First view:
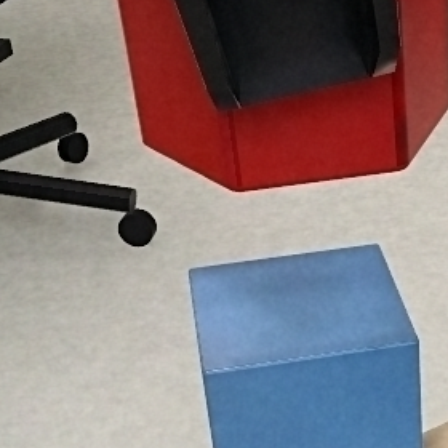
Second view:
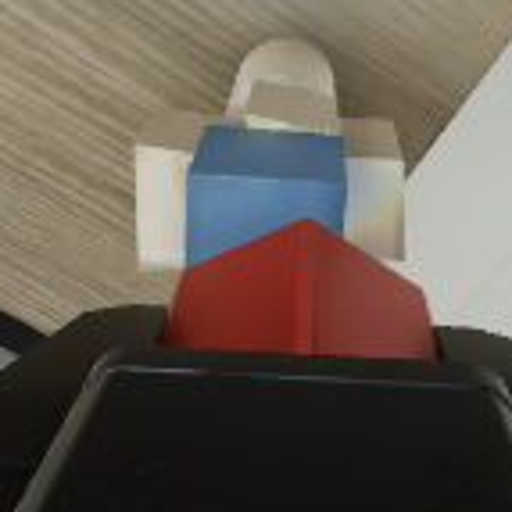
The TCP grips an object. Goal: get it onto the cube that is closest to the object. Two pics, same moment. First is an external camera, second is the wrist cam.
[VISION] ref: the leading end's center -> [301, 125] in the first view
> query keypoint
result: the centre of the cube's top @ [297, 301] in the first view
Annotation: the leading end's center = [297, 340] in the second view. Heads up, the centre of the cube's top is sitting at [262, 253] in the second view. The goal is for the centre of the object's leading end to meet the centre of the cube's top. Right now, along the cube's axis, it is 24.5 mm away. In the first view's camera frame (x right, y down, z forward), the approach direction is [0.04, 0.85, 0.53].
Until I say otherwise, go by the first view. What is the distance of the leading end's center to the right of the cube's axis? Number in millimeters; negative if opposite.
2.9
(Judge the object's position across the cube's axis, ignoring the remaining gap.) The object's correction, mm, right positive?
-2.9 mm
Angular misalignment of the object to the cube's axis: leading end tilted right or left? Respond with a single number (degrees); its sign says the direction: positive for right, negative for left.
1
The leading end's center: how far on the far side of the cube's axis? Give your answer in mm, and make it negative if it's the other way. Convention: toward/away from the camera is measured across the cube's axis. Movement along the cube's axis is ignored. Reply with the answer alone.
7.8
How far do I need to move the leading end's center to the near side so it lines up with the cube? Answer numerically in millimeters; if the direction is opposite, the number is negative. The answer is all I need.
7.8
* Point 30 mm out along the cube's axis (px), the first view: [279, 112]
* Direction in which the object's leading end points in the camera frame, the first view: [0.05, 0.85, 0.53]
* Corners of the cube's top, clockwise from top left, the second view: [184, 171], [349, 183], [334, 329], [181, 318]
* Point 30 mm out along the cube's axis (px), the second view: [251, 336]
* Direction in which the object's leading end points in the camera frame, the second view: [0.01, -0.39, 0.92]
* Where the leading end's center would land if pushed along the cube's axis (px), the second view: [300, 273]
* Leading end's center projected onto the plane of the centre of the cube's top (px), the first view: [314, 274]
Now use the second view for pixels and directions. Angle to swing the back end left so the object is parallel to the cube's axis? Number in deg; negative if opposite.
0
